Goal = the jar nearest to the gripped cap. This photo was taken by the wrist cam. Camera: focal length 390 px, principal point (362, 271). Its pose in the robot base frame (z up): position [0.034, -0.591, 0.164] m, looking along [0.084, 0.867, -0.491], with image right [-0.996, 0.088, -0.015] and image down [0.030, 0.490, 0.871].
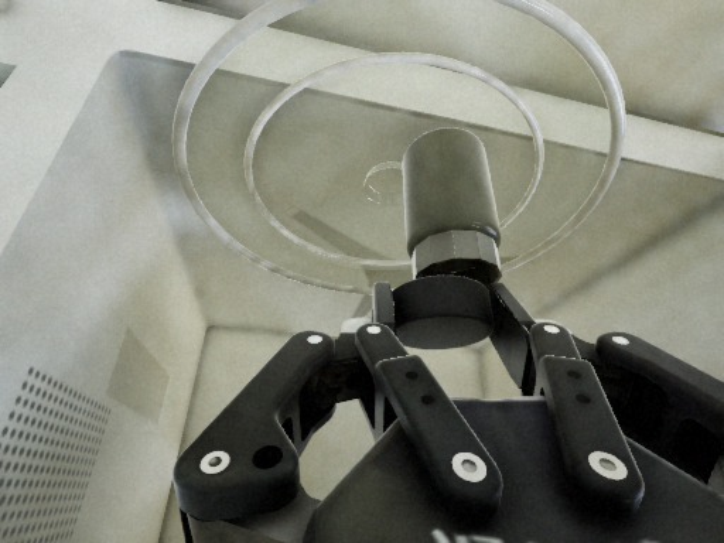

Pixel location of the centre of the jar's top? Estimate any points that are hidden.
(456, 280)
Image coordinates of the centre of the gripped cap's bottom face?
(436, 297)
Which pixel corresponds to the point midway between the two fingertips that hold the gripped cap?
(435, 306)
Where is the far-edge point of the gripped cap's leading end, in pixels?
(439, 315)
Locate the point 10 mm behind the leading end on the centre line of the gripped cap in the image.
(438, 318)
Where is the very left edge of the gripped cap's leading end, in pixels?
(387, 301)
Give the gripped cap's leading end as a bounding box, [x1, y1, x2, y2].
[387, 273, 488, 315]
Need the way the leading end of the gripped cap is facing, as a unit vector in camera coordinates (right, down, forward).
[0.01, -0.88, 0.48]
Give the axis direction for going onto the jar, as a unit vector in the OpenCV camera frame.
[0.02, -0.87, 0.49]
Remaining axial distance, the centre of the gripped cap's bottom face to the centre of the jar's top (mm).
6.3 mm
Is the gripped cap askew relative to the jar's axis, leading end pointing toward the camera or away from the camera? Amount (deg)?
toward, 1°
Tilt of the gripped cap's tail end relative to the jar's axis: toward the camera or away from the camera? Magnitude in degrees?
away, 1°
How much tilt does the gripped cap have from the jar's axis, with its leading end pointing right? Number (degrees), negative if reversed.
0
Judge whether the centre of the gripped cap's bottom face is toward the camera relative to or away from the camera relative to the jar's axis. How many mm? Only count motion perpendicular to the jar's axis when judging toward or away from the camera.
away, 1.8 mm
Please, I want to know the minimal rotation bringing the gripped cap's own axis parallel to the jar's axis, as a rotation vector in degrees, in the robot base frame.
[1, 0, 0]
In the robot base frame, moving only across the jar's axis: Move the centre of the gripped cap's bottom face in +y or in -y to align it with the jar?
-y
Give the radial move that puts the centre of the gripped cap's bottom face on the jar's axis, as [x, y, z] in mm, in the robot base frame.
[-8.7, -3.1, 0.0]
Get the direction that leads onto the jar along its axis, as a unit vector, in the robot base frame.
[0.00, 0.00, -1.00]
